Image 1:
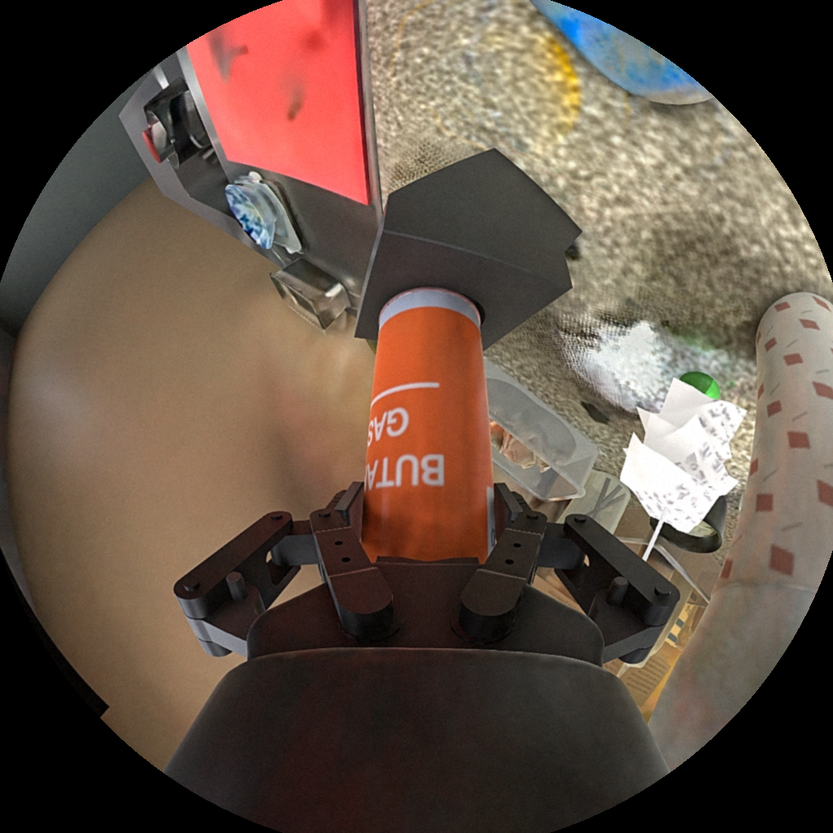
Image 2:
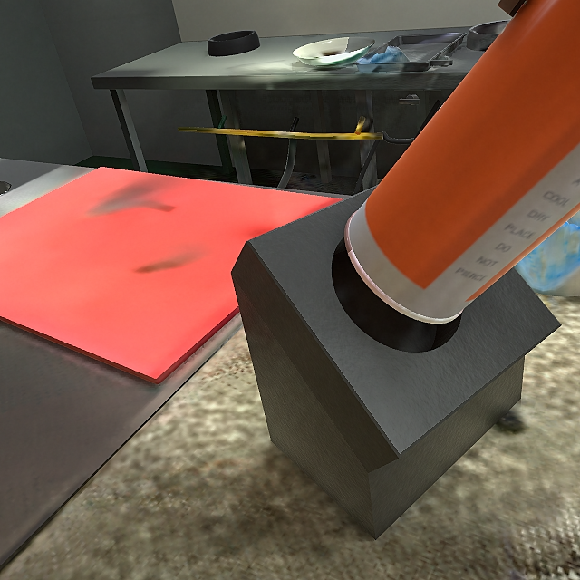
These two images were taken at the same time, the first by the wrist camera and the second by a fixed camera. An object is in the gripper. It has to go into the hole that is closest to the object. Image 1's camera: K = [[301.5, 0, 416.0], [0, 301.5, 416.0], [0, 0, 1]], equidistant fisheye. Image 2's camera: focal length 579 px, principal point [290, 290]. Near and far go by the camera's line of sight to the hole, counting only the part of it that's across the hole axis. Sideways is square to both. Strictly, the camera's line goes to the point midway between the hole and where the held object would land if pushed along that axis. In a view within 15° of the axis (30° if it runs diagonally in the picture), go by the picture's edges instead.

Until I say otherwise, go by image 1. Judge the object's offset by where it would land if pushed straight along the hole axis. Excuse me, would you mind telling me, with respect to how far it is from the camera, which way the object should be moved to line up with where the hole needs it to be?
Farther from the camera

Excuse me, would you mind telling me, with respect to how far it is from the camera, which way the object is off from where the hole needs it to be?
Too near the camera

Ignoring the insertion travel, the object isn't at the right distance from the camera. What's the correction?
Move it farther from the camera.

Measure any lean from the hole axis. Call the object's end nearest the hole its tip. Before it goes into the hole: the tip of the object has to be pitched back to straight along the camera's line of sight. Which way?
Toward the lens

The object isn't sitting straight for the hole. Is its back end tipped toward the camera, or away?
Toward

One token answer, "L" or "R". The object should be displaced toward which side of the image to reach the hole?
R

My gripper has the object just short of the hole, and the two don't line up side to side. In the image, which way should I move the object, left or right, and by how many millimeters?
Right, 4.0 mm

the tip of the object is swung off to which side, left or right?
left

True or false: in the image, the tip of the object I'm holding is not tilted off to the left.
False
